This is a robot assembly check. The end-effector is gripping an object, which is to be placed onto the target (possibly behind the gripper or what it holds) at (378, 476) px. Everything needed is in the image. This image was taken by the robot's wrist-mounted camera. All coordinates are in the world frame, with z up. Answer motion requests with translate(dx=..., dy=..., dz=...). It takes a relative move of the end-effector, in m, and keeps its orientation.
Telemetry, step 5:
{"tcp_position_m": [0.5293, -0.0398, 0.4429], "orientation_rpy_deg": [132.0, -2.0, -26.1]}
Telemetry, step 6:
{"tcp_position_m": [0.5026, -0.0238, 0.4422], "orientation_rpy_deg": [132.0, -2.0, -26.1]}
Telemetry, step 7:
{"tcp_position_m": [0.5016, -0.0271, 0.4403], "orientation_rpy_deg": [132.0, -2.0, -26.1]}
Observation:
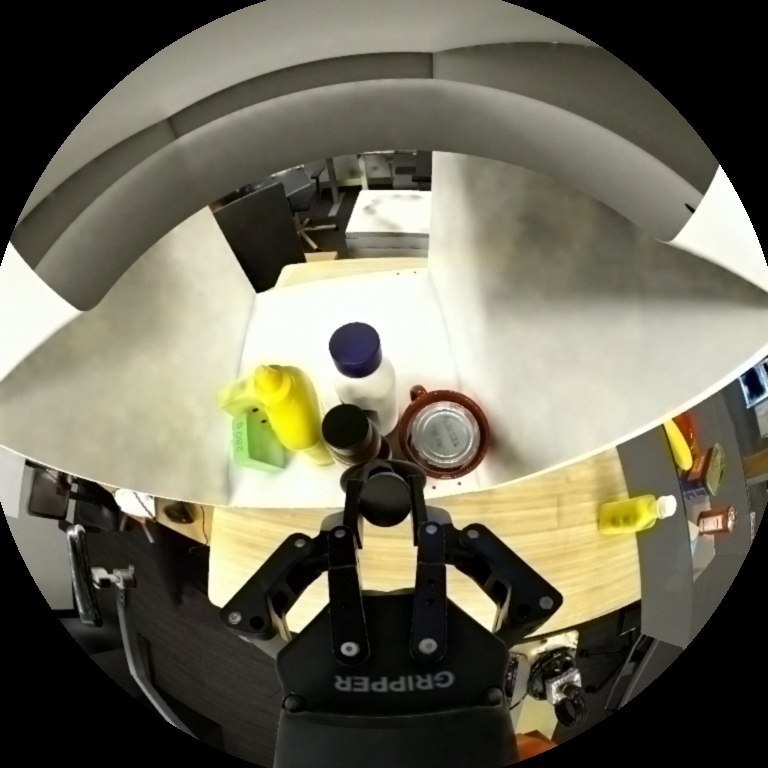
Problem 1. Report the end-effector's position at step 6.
[0.5026, -0.0238, 0.4422]
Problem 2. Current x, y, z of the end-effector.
[0.5016, -0.0271, 0.4403]
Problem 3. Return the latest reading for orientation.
[132.0, -2.0, -26.1]
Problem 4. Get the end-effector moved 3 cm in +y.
translate(dx=0.0000, dy=0.0300, dz=0.0000)
